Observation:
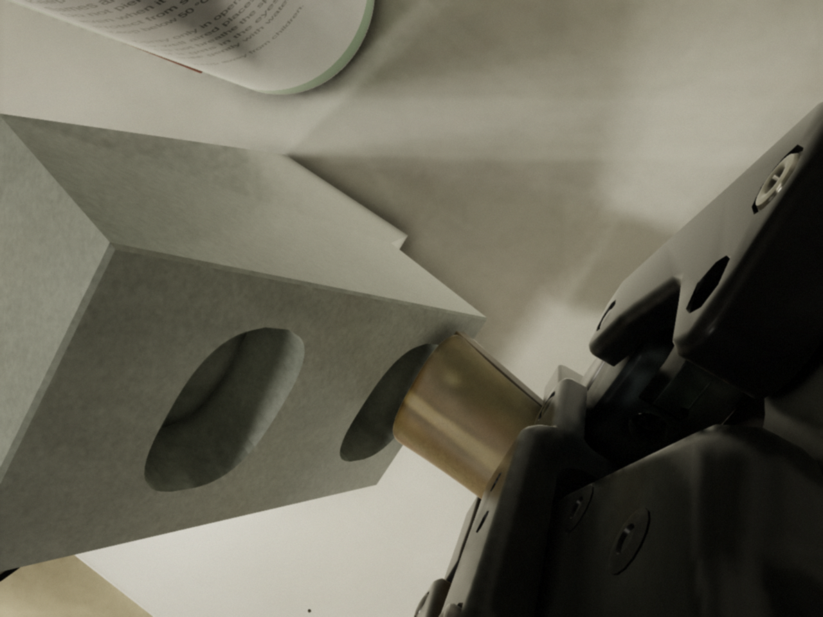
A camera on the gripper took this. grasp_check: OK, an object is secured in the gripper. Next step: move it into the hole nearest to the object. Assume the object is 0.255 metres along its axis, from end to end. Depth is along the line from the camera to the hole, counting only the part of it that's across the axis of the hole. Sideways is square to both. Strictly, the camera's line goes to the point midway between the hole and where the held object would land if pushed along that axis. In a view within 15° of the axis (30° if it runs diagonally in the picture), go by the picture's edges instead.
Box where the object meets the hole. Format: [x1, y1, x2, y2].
[250, 240, 590, 580]
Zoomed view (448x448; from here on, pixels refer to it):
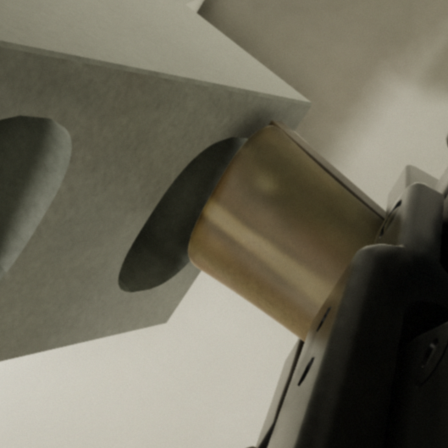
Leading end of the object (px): x=235, y=190
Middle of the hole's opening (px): x=189, y=216
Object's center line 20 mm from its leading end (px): x=313, y=251
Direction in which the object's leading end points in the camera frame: [-0.70, -0.50, 0.50]
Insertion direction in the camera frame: [-0.67, -0.56, 0.49]
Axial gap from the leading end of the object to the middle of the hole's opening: 3.2 mm
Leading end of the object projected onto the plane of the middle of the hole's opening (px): x=224, y=180
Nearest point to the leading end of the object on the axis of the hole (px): x=199, y=226
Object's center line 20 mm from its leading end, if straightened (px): x=310, y=257

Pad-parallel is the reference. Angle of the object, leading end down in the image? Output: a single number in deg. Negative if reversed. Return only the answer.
0

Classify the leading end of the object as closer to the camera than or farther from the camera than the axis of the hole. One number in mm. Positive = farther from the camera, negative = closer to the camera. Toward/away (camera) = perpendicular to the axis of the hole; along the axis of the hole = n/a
1.1

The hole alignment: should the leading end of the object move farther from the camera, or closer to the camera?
Closer
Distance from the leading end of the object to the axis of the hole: 10.0 mm
